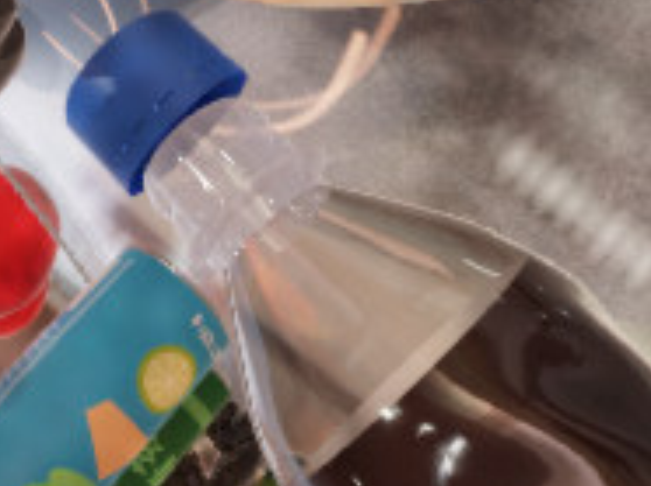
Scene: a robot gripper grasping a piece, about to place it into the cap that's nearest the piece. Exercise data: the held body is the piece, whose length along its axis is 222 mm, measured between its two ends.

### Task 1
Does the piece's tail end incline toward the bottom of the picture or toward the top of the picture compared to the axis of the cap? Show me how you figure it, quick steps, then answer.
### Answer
Leading end at (196, 147)
50 mm back along its center line: (382, 346)
If it were straight, that would be at (388, 329)
The difference has a component of 15.6 px toward the bottom of the picture
At about 5.47 px/mm, that's 15.6 / 5.47 = 2.9 mm
Its tail end leans asin(2.9 / 50) = 3° that way, so its leading end points toward the top of the picture
Answer: down
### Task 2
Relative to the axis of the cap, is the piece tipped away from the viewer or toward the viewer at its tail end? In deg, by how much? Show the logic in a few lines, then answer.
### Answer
If it were straight, the piece would be seen about 80° from end-on
It's seen about 67° from end-on
Its tail end leans 80 - 67 = 13° toward the viewer, so its leading end points away from the viewer
Answer: toward, 13°
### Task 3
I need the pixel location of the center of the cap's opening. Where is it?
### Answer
(172, 119)
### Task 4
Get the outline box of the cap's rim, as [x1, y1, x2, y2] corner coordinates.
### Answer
[115, 59, 229, 178]
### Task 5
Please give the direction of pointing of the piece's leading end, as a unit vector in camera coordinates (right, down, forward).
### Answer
[-0.70, -0.71, 0.10]
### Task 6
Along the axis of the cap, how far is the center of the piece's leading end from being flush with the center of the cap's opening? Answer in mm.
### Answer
6.5 mm
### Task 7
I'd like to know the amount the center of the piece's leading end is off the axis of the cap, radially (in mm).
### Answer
2.8 mm
